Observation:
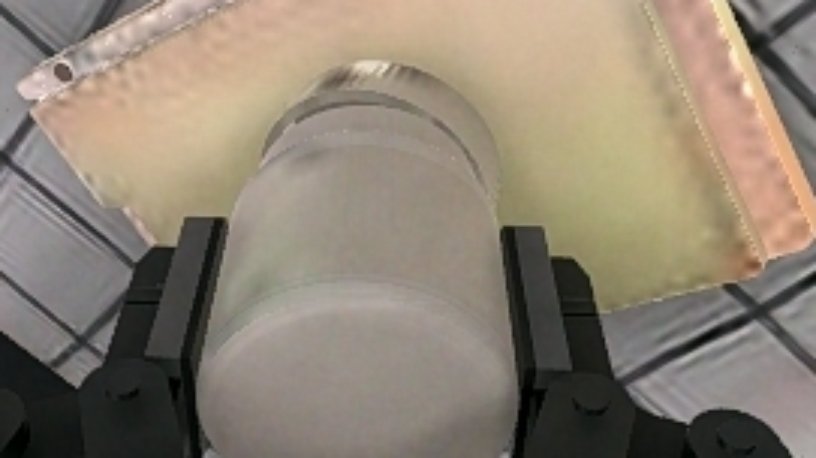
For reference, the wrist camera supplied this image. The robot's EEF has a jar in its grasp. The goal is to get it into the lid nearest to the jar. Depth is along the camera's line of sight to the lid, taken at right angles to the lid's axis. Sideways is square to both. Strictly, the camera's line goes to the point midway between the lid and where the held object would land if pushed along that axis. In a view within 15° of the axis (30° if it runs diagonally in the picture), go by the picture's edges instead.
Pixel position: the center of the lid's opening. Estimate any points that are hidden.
(371,198)

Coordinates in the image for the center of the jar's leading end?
(365,202)

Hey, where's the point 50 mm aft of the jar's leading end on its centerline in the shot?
(357,399)

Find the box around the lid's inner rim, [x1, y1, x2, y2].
[270, 100, 478, 285]

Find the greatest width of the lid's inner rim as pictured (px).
220 px

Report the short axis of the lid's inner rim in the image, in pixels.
173 px

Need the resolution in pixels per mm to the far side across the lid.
4.1

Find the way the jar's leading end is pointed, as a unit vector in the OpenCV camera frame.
[0.03, -0.61, 0.79]

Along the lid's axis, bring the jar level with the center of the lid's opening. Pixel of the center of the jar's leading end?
(377,181)

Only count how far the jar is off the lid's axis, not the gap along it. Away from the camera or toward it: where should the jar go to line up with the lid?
Away from it

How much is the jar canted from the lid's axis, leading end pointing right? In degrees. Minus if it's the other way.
-15

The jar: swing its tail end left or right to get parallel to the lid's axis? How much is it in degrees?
left, 15 deg
